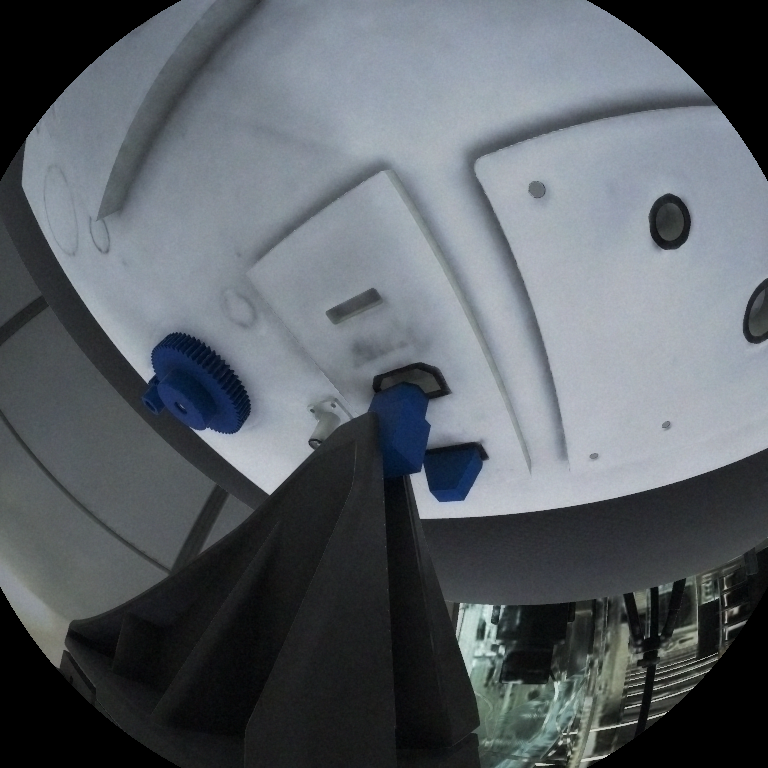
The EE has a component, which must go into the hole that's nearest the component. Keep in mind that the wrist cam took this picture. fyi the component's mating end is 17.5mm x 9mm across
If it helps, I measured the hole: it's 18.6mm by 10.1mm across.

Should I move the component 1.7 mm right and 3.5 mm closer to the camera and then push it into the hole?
No. Twist the component 8° clockwise, as seen from its rear end. Then make that move, and guide it straight in.

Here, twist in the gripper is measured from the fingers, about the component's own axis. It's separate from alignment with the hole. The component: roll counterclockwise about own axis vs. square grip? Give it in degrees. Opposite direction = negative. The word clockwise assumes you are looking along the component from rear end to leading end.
+10
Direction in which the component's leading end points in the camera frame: [0.26, -0.67, 0.70]
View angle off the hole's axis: 45°
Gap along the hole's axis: 2.4 mm
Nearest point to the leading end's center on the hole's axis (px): (405, 391)
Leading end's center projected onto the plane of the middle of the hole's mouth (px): (399, 391)
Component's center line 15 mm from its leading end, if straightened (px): (384, 436)
